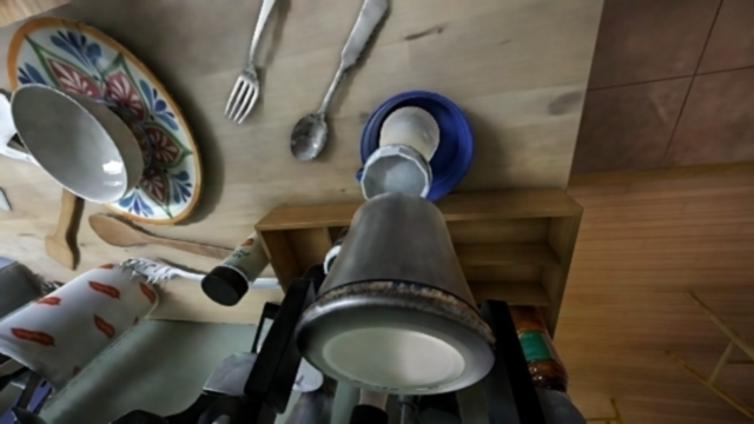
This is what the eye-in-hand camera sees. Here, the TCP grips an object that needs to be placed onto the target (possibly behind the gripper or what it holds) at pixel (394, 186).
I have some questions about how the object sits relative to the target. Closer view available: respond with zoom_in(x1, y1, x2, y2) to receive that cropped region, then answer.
zoom_in(270, 80, 610, 420)
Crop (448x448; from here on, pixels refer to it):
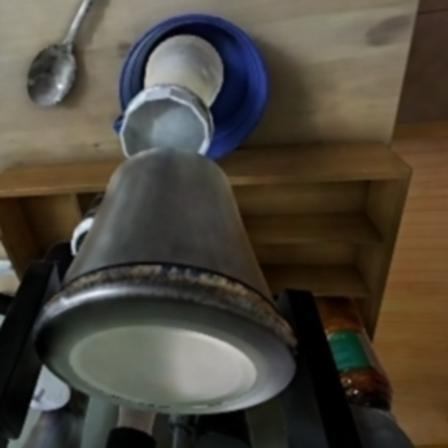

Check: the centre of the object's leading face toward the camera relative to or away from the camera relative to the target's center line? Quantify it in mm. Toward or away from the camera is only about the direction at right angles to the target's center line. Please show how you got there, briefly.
Leading end at (168, 198), target at (163, 139)
Gap along the axis ≈ 39.7 mm
Pushed straight on, it lands at (177, 154)
Its miss has a component of 11.7 px away from the camera
Scale that way ≈ 1.86 px/mm
Offset = 11.7 / 1.86 = 6.3 mm
=> 6.3 mm away

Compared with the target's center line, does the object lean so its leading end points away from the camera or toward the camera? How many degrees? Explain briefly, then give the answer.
Leading end at (168, 198)
50 mm back along its center line: (163, 320)
If it were straight, that would be at (148, 300)
The difference has a component of 17.2 px away from the camera
At about 2.5 px/mm, that's 17.2 / 2.5 = 6.9 mm
Its back end leans asin(6.9 / 50) = 8° that way, so its leading end points toward the camera
=> 8 deg toward

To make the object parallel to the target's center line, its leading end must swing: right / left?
Right
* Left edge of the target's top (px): (120, 128)
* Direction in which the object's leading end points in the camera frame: [0.10, -0.61, 0.79]
